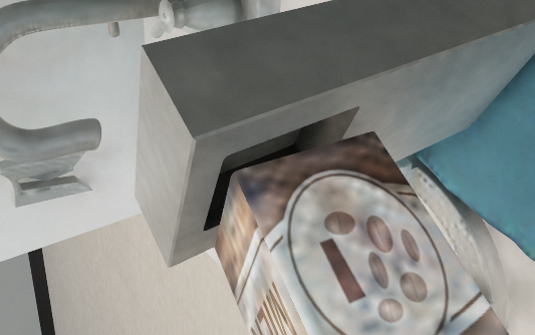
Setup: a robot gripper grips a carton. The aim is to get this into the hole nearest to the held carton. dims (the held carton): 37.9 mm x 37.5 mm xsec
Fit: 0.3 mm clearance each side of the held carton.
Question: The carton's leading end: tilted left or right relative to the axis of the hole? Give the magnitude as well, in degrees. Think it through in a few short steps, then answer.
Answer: Leading end at (291, 192)
30 mm back along its center line: (350, 305)
If it were straight, that would be at (359, 301)
The difference has a component of 9.8 px left
At about 4.5 px/mm, that's 9.8 / 4.5 = 2.2 mm
Its back end leans asin(2.2 / 30) = 4° that way, so its leading end points right
Final answer: Right, 4°

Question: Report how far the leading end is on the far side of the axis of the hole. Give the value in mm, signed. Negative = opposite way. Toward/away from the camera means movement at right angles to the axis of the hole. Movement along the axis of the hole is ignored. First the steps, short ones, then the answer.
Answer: Leading end at (291, 192), hole at (279, 170)
Gap along the axis ≈ 6.5 mm
Pushed straight in, it lands at (278, 171)
Its miss has a component of 0.4 px away from the camera
Scale that way ≈ 1.32 px/mm
Offset = 0.4 / 1.32 = 0.3 mm
Final answer: 0.3

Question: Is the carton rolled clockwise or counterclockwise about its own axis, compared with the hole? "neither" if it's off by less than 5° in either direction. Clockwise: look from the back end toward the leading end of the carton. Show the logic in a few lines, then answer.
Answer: Across its leading end, its midline runs from (221, 215) to (353, 172)
Matched to the hole, that would run from (221, 214) to (353, 172)
So it's rolled about 1° counterclockwise
Final answer: neither

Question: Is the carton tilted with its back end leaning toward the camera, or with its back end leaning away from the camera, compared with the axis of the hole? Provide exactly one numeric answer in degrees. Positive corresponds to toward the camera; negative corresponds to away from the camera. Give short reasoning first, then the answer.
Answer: If it were straight, the carton would be seen about 73° from end-on
It's seen about 67° from end-on
Its back end leans 73 - 67 = 6° toward the camera, so its leading end points away from the camera
Final answer: 6
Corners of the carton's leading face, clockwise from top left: (231, 171), (376, 129), (334, 207), (213, 250)
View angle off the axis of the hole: 70°
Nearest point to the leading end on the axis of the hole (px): (292, 191)
